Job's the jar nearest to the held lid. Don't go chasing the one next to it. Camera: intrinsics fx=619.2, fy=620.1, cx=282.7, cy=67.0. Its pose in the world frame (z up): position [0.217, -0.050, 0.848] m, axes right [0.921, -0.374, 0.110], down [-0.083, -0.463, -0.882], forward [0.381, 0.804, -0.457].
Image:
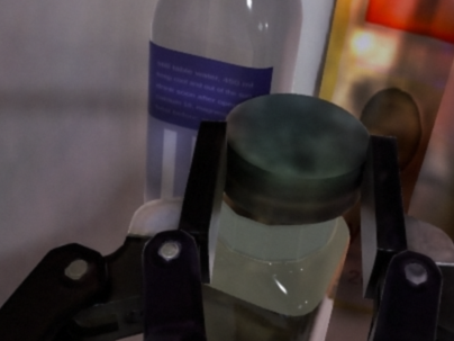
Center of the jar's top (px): (275, 184)
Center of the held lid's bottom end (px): (290, 174)
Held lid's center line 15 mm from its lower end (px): (297, 132)
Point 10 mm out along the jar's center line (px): (279, 157)
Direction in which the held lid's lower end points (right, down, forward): [-0.13, 0.88, 0.45]
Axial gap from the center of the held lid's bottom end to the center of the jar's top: 2.1 mm
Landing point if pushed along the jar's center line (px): (289, 179)
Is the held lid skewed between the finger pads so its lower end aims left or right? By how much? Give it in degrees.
Left, 3°
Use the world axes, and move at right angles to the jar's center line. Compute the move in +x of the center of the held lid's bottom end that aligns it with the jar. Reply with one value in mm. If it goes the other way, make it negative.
-4.9
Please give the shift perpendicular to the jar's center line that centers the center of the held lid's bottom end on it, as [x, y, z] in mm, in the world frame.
[-4.9, -1.2, 0.0]
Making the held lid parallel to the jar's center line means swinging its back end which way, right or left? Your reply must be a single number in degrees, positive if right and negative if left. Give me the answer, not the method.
-1
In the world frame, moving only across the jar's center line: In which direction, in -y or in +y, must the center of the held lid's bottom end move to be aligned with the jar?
-y
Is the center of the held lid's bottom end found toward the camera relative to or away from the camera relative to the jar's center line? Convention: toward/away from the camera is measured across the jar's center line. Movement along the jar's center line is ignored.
Away
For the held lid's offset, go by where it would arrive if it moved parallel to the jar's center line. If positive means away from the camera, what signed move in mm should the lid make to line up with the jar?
-3.3 mm
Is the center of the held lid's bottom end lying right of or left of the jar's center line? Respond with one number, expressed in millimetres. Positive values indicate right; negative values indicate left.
+3.8
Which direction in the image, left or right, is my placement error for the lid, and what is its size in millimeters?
Right, 3.8 mm
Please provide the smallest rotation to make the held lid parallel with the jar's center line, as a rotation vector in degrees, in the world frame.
[0, -1, 0]
